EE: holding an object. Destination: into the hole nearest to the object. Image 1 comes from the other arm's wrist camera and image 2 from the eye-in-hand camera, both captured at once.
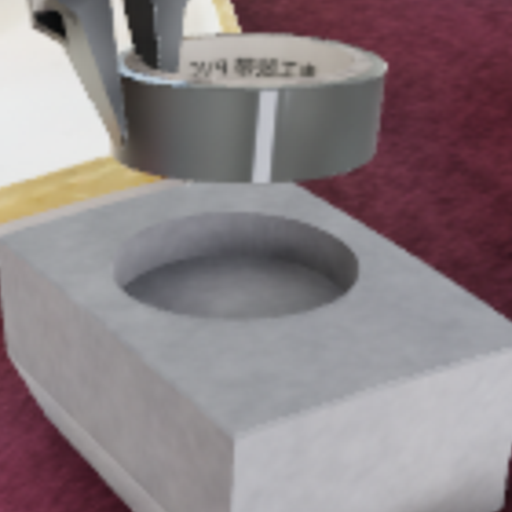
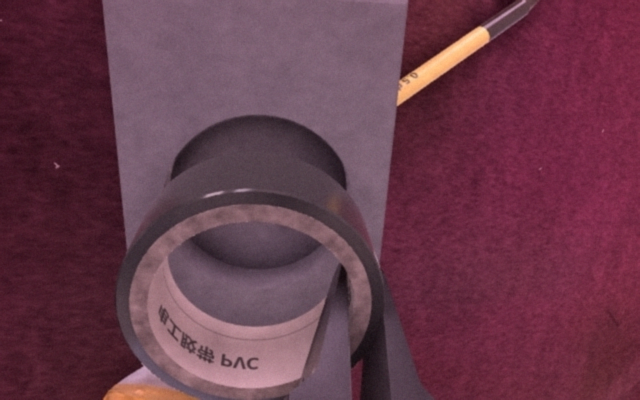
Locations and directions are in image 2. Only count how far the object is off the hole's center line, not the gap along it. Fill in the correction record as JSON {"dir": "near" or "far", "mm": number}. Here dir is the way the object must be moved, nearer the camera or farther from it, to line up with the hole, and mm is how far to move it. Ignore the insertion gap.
{"dir": "near", "mm": 0.7}

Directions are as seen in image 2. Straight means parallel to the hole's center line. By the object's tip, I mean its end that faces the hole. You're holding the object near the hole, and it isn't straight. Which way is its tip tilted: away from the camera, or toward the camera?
toward
